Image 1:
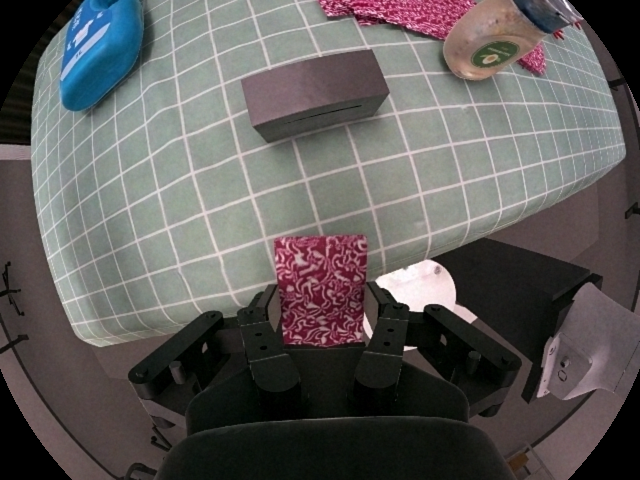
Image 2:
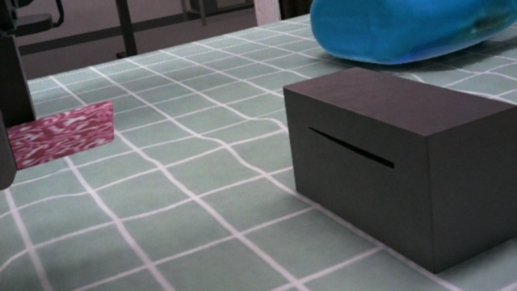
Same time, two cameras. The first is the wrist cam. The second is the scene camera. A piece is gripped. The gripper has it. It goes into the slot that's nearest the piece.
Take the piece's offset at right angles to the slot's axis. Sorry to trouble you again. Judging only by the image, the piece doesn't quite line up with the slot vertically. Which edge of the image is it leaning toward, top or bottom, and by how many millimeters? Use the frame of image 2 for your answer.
Top, 33.7 mm
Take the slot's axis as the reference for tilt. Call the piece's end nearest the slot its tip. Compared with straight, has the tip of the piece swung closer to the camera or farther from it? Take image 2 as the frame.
closer
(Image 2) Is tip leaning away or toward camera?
toward
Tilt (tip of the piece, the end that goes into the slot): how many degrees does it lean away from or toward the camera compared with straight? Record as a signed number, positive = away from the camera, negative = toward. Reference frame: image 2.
-15°
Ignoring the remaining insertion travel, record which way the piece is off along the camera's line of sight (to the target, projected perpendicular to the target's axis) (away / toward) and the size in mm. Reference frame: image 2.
Away, 14.7 mm
